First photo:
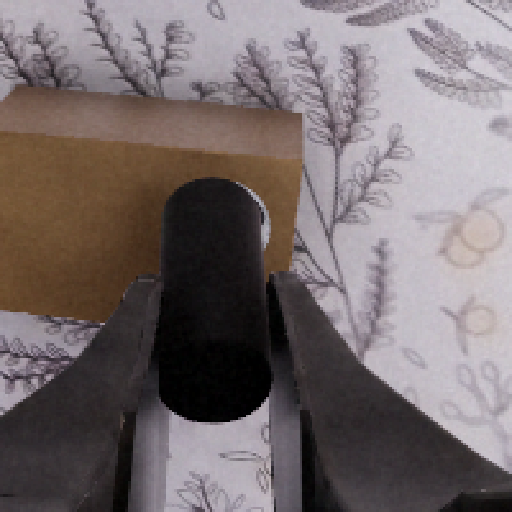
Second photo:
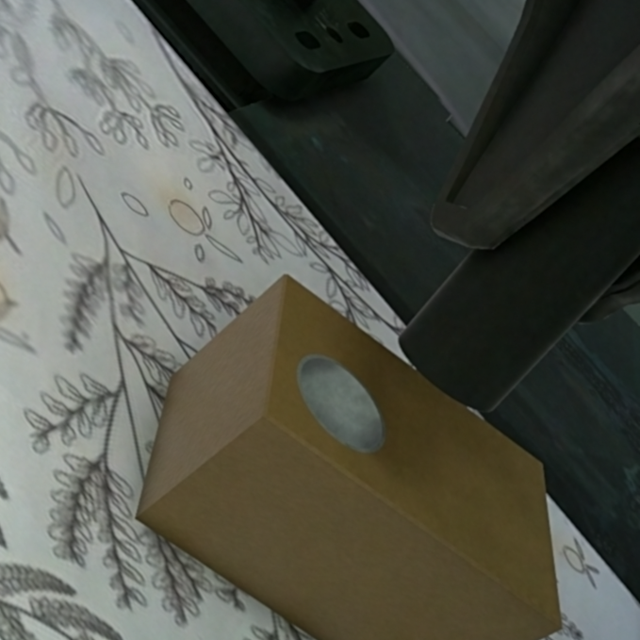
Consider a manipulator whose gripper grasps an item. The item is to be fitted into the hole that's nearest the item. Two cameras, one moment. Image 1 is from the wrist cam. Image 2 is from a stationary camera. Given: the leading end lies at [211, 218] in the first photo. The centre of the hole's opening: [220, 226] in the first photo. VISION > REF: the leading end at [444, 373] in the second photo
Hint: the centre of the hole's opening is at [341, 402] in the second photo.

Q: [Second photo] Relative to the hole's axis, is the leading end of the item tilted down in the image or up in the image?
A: Down

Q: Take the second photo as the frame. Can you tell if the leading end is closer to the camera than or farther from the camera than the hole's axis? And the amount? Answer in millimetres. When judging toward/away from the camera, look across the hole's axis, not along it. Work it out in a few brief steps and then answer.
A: The second photo: leading end at [444, 373], hole at [341, 402]
The first photo: leading end at [211, 218], hole at [220, 226]
Let g be the gap along the axis, d the offset away from the second photo's camera, and s the offset downward in the second photo
s ≈ 5.1 mm
In the second photo it looks 12.6 mm out along the axis: 0.87 g + 0.49 d - 0.01 s = 12.6
In the first photo it looks -1.1 mm out along the axis: 0.38 g + 0.84 d - 0.38 s = -1.1
Solving: g = 18.8 mm, d = -7.5 mm
So: Closer, 7.5 mm

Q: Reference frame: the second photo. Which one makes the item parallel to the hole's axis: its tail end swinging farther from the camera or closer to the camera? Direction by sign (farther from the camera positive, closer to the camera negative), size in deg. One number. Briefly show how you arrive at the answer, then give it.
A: If it were straight, the item would be seen about 65° from end-on
It's seen about 74° from end-on
Its tail end leans 74 - 65 = 9° farther from the camera, so its leading end points closer to the camera
So: -9

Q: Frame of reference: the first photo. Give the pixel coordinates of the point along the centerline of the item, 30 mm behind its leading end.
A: [213, 351]

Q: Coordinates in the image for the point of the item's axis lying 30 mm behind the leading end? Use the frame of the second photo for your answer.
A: [611, 186]

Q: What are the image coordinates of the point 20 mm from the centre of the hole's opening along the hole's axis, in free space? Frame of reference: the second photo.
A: [445, 323]

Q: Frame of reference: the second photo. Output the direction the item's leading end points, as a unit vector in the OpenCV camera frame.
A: [-0.49, 0.74, 0.47]

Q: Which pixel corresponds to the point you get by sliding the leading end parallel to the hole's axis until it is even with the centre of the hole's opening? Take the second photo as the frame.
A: [343, 446]

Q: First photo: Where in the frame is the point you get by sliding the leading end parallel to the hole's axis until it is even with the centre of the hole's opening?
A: [219, 177]

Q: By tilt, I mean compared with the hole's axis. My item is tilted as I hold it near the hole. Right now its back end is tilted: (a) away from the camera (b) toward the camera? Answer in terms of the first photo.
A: a

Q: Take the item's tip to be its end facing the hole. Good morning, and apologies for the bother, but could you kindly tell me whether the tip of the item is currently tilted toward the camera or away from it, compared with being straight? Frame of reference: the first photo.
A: Toward
